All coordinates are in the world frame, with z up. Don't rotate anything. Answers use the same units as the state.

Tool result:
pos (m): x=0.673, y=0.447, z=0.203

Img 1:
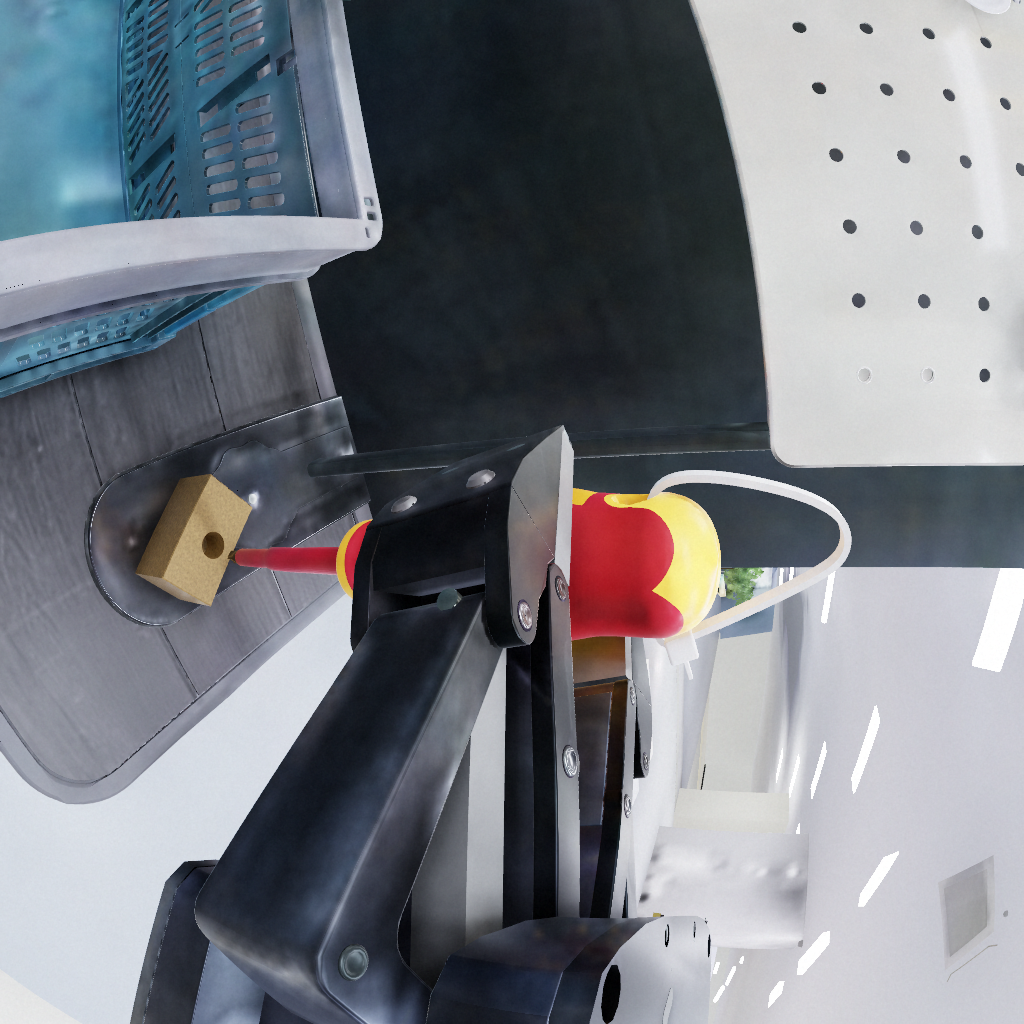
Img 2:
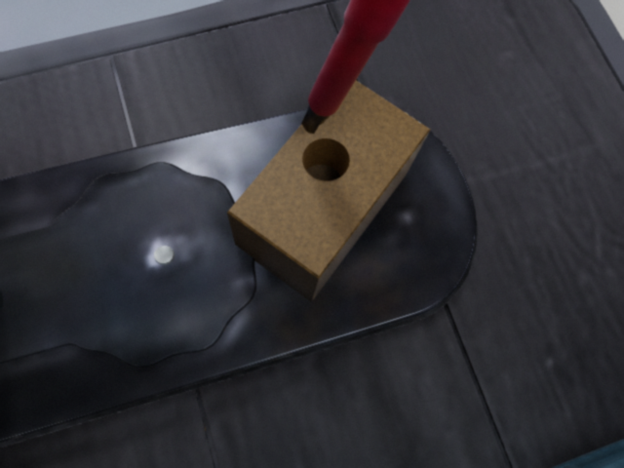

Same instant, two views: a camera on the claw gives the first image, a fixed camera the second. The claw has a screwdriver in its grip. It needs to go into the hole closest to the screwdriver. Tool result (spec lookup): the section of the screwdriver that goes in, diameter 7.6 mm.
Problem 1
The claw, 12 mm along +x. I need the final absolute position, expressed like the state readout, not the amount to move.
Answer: x=0.685, y=0.447, z=0.203
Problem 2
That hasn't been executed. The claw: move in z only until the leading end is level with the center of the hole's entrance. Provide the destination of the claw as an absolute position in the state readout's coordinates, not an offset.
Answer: x=0.673, y=0.447, z=0.198
